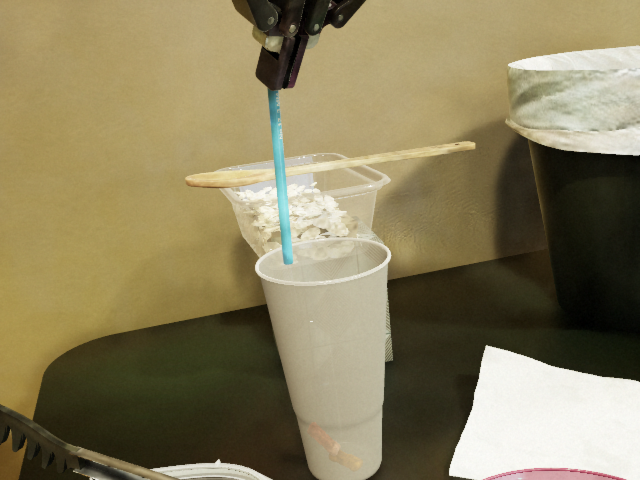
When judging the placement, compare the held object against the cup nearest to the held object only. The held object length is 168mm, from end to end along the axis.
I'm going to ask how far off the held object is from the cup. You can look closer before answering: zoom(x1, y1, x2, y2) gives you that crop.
zoom(110, 70, 420, 380)
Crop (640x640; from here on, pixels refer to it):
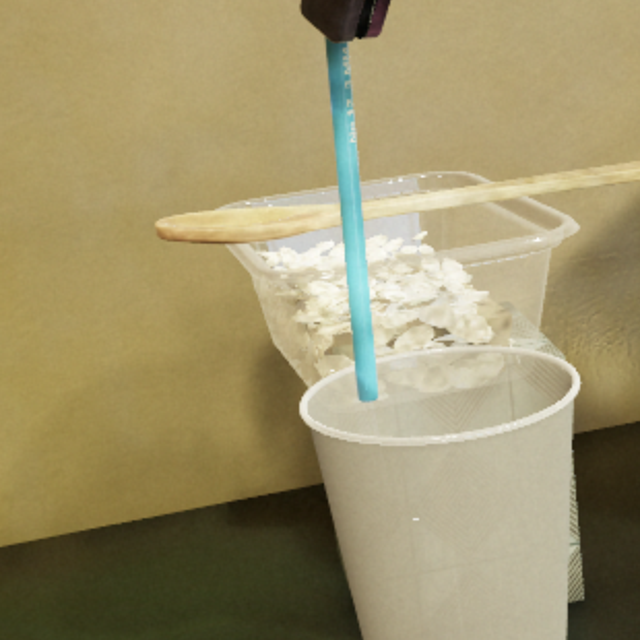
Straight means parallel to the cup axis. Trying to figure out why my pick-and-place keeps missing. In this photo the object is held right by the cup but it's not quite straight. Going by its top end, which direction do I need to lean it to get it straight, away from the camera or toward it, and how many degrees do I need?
Toward the camera, 2°
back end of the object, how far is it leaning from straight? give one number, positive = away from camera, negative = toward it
+2°
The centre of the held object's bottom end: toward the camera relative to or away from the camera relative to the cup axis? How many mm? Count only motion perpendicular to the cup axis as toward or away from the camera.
Unclear from this view: probably between 16.0 mm toward and 6.0 mm toward. A closer look or another angle would help.
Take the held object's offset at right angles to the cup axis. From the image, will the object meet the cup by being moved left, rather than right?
No
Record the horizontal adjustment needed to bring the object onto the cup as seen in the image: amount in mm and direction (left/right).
24.8 mm right
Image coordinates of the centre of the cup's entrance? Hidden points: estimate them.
(439, 388)
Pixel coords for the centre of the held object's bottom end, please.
(368, 400)
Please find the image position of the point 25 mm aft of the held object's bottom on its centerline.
(362, 329)
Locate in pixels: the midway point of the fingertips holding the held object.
(339, 25)
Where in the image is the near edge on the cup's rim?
(447, 434)
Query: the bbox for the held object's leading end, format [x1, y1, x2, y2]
[357, 396, 378, 403]
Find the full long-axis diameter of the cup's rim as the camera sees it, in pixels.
268
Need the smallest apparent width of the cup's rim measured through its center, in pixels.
86
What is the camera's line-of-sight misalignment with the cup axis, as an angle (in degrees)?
71
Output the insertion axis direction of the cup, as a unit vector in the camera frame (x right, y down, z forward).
[0.10, 0.95, 0.29]
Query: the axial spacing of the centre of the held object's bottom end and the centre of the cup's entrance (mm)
2.9
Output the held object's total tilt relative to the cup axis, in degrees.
3
